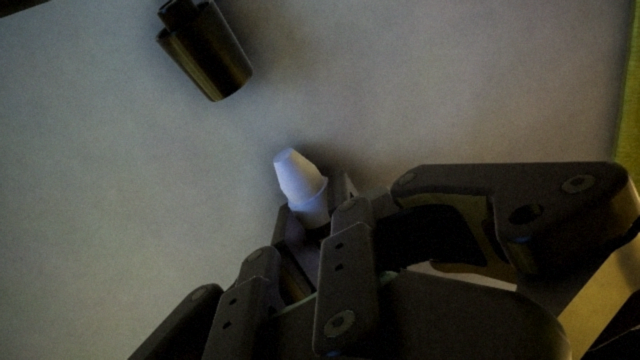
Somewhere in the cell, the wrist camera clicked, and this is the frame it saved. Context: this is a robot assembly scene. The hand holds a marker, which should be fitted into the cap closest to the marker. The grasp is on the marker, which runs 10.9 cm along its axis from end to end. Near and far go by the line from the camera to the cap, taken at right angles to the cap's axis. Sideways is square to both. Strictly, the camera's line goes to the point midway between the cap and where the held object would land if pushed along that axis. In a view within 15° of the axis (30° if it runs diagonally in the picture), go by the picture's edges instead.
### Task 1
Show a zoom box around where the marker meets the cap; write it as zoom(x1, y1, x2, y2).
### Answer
zoom(140, 40, 360, 260)
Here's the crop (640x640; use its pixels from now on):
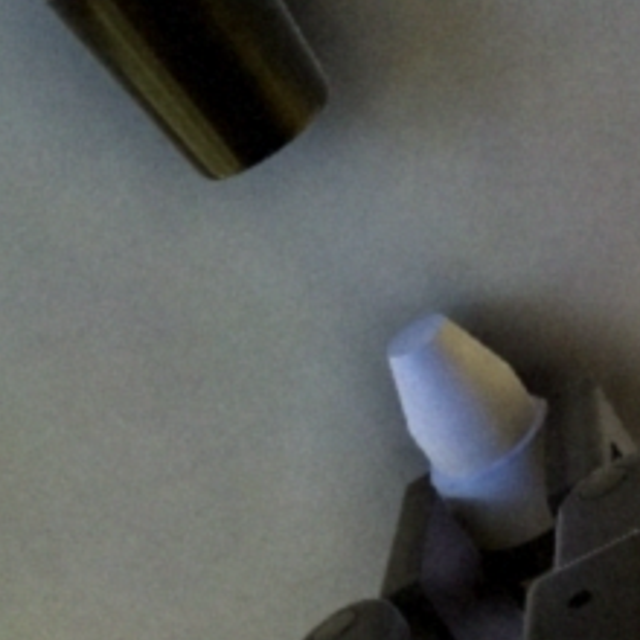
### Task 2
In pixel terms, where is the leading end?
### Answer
(415, 335)
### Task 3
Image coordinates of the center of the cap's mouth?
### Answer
(265, 130)
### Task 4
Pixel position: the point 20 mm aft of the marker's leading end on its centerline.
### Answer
(502, 460)
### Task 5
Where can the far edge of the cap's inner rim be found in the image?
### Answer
(253, 113)
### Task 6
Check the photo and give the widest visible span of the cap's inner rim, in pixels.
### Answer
142
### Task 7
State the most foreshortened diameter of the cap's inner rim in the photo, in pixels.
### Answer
43
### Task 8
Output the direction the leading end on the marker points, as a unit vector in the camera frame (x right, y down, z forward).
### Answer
[-0.50, -0.75, -0.43]
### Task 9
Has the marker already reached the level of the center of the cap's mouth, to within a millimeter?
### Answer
no
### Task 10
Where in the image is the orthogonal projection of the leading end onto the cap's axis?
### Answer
(423, 345)
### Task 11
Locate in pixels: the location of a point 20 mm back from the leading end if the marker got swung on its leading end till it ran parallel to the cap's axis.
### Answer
(500, 450)
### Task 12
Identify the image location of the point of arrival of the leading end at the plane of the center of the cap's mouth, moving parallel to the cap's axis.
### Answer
(259, 122)
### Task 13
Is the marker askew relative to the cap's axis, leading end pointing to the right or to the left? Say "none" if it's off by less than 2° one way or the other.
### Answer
none
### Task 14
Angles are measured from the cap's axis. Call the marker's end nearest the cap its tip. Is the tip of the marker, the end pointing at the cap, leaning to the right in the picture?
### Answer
Yes
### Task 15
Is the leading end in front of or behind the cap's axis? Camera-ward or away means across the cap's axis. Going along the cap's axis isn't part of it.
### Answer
behind
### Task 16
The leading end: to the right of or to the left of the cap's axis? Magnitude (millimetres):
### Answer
0.0 mm
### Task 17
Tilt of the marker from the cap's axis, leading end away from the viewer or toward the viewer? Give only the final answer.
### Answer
away
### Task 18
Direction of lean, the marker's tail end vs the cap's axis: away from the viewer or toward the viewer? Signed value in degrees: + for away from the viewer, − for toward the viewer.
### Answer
-6
